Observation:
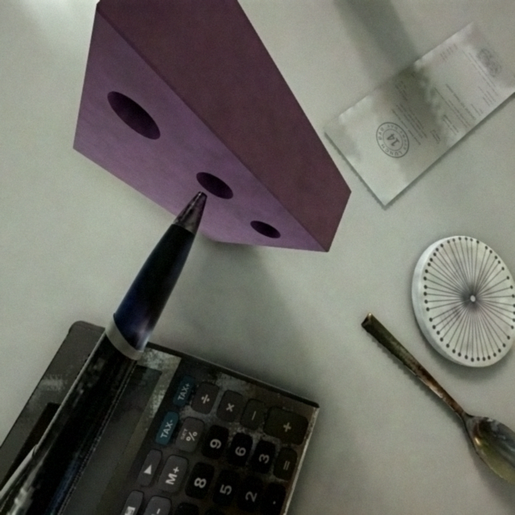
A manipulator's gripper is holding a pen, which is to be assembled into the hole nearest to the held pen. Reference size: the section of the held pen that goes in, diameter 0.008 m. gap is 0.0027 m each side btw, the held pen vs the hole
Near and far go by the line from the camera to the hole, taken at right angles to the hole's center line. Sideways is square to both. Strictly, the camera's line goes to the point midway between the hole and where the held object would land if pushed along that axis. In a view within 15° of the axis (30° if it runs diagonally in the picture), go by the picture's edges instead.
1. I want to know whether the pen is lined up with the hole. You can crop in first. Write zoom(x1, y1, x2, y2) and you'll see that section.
zoom(120, 160, 250, 290)
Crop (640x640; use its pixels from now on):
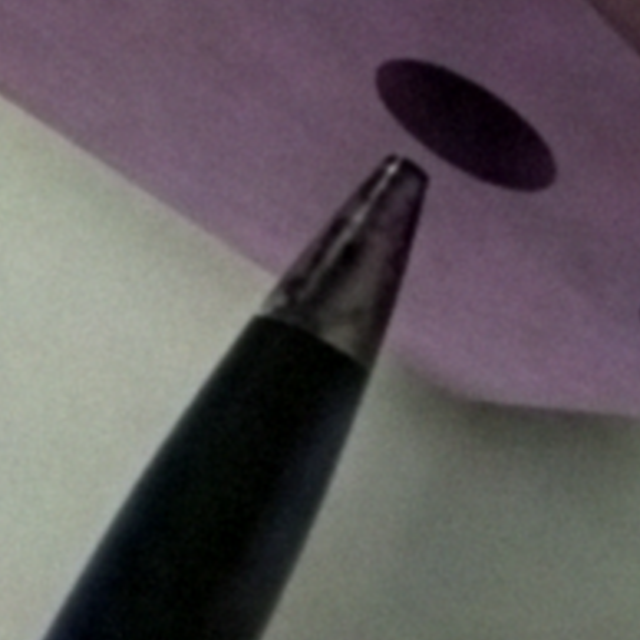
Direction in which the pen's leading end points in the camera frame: [0.39, -0.89, 0.24]
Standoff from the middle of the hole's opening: 2.9 mm
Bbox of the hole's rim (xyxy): [374, 58, 556, 191]

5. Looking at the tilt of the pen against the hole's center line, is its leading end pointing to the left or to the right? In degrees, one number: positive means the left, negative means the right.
1

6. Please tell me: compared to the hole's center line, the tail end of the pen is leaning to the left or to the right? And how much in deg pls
Right, 1°
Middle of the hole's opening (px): (466, 129)
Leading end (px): (407, 169)

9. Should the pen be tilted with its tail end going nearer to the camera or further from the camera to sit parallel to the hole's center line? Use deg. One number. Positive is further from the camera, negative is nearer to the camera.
1
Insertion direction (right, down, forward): [0.41, -0.88, 0.23]

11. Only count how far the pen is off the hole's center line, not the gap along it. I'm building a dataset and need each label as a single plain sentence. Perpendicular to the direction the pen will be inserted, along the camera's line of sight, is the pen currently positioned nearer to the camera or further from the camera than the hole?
It is positioned further from the camera.
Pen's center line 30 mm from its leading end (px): (197, 564)
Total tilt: 1°
